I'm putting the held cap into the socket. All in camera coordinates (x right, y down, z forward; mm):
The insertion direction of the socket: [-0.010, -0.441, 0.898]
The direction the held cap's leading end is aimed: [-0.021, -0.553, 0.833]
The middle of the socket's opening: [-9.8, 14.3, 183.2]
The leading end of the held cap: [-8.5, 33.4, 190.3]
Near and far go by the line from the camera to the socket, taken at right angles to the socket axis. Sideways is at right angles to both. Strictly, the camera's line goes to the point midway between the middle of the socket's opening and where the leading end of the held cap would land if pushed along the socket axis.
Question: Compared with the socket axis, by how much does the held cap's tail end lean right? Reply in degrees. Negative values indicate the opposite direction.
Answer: 1
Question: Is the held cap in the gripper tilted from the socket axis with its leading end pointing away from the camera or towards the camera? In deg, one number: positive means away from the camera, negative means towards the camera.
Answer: -7
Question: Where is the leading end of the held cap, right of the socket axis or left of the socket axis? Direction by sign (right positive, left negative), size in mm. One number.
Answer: 2.7
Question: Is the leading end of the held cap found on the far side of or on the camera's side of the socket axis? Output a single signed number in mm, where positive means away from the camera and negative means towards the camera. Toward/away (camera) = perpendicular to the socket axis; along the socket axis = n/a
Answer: 20.1
